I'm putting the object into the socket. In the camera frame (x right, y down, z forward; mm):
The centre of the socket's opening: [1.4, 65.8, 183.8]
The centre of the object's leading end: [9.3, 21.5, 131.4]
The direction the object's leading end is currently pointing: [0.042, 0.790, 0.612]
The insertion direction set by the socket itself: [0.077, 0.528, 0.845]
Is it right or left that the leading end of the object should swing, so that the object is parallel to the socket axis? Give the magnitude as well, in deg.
right, 2°
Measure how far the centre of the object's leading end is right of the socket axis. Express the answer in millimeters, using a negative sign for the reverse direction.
13
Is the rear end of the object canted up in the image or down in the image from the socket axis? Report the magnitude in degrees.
up, 20°
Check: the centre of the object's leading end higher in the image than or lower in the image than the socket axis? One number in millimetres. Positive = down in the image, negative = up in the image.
-10
